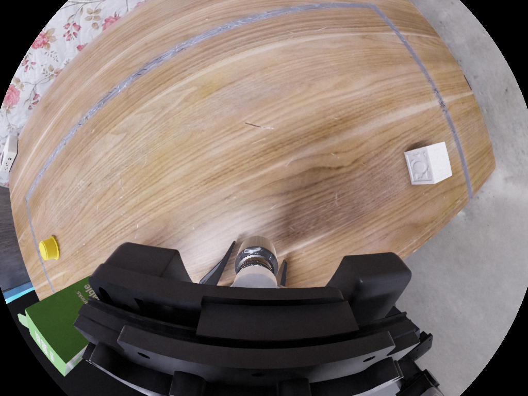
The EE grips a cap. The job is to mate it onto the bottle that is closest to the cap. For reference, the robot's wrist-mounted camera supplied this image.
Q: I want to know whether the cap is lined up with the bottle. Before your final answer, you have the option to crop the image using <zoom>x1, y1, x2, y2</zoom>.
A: <zoom>200, 230, 300, 330</zoom>
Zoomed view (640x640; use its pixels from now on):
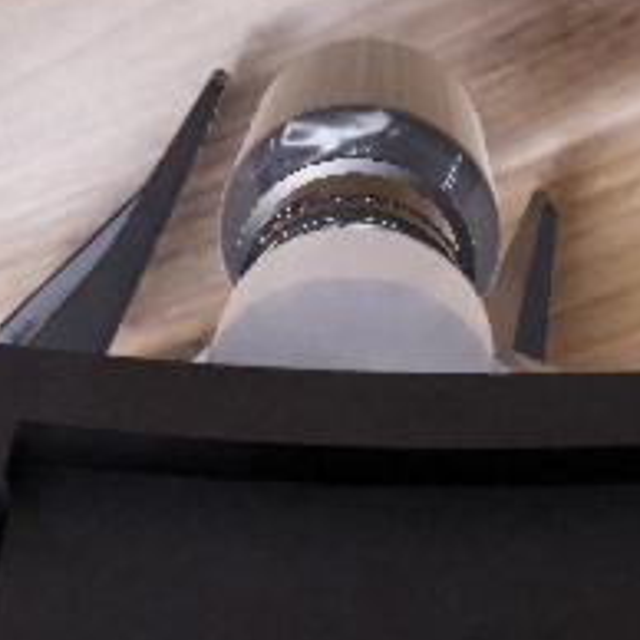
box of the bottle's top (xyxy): [234, 211, 469, 415]
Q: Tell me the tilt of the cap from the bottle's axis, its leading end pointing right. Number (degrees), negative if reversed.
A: +1
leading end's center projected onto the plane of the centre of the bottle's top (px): [356, 330]
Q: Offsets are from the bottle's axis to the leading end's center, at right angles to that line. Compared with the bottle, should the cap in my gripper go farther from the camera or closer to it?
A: It should go closer to the camera.
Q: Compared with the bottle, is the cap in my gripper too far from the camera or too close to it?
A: It's too far from the camera.
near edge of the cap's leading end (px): [366, 226]
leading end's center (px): [355, 352]
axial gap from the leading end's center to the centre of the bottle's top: 7 mm
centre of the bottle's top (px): [351, 318]
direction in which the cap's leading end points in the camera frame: [0.00, 0.04, 1.00]
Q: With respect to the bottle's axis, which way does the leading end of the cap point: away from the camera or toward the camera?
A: away
